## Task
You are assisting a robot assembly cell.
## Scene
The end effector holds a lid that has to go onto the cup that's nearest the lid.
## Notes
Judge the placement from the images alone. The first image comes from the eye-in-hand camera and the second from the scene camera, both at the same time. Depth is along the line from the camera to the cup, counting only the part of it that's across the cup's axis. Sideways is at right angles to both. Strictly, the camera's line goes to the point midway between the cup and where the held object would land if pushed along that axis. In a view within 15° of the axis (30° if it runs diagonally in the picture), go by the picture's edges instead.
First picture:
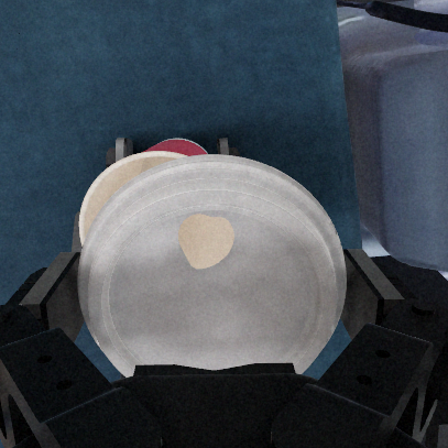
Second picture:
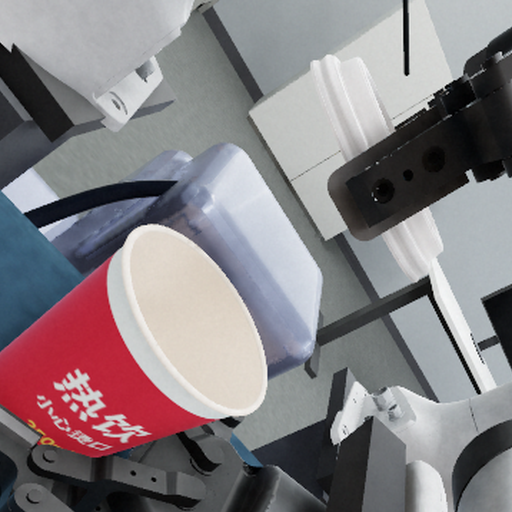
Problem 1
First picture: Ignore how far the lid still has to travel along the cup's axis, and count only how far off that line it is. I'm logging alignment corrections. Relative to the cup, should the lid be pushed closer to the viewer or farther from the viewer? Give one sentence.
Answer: It should be pushed farther from the viewer.
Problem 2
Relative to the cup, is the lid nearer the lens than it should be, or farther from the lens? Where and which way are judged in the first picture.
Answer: Nearer
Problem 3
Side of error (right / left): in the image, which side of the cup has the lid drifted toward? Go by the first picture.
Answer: Right
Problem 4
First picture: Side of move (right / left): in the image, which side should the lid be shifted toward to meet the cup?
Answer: Left
